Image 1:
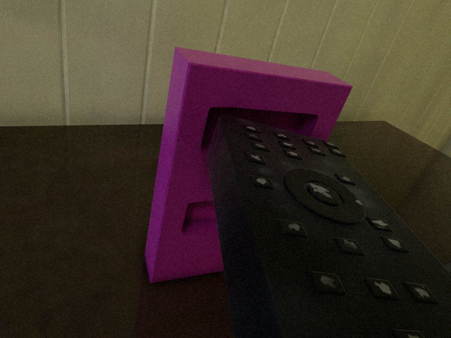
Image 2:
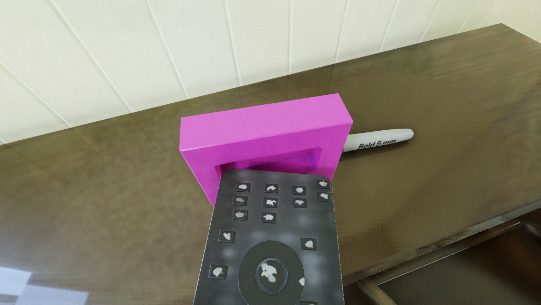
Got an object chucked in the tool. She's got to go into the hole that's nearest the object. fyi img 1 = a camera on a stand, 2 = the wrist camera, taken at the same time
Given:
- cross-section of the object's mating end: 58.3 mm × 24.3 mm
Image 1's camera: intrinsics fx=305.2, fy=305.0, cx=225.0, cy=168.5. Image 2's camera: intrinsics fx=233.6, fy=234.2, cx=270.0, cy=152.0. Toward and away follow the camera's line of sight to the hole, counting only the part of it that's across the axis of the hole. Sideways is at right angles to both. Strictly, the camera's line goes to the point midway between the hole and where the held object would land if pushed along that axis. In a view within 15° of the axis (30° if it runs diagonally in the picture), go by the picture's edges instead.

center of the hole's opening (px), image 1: (261, 134)
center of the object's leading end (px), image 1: (270, 148)
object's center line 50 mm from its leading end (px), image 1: (307, 221)
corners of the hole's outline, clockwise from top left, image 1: (209, 105), (319, 114), (301, 157), (198, 156)
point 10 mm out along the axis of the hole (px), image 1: (271, 145)
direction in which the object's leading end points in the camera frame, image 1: [-0.13, -0.54, 0.83]
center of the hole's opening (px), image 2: (269, 168)
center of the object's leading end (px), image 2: (275, 181)
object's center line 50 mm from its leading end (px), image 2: (270, 280)
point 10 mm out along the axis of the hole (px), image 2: (273, 183)
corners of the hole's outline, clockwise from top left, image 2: (213, 165), (322, 146), (316, 170), (223, 187)
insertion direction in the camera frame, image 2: [-0.18, -0.79, 0.58]
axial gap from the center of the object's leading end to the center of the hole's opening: 7 mm
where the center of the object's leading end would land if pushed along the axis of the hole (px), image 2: (273, 170)
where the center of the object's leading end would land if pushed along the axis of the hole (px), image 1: (263, 140)

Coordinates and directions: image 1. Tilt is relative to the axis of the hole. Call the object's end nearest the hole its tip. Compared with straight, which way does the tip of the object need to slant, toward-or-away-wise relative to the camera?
Toward the camera

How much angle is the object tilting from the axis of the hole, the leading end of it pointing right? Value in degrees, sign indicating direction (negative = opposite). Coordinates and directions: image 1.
+7.7

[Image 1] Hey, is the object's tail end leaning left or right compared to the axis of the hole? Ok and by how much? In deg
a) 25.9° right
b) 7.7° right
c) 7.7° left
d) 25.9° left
c

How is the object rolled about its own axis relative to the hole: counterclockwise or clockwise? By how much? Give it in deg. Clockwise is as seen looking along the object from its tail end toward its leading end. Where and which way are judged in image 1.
clockwise, 4.9°

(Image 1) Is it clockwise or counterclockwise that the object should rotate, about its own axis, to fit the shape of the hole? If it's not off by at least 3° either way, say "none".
counterclockwise

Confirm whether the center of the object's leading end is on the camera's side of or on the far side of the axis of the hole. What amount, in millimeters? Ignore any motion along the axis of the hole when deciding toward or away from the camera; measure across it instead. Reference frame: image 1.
far side, 3 mm

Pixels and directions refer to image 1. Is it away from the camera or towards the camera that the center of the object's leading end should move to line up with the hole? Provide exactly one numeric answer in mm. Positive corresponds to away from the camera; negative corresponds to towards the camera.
-3

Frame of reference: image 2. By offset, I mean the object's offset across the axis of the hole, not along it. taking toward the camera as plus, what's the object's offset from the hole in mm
-3 mm

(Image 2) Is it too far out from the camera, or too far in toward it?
Too far out from the camera, 3 mm.

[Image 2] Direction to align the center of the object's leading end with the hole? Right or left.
left

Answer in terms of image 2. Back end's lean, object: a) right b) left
b

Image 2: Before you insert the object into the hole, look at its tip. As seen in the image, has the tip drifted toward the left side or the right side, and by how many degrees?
The right side, 13.9 degrees
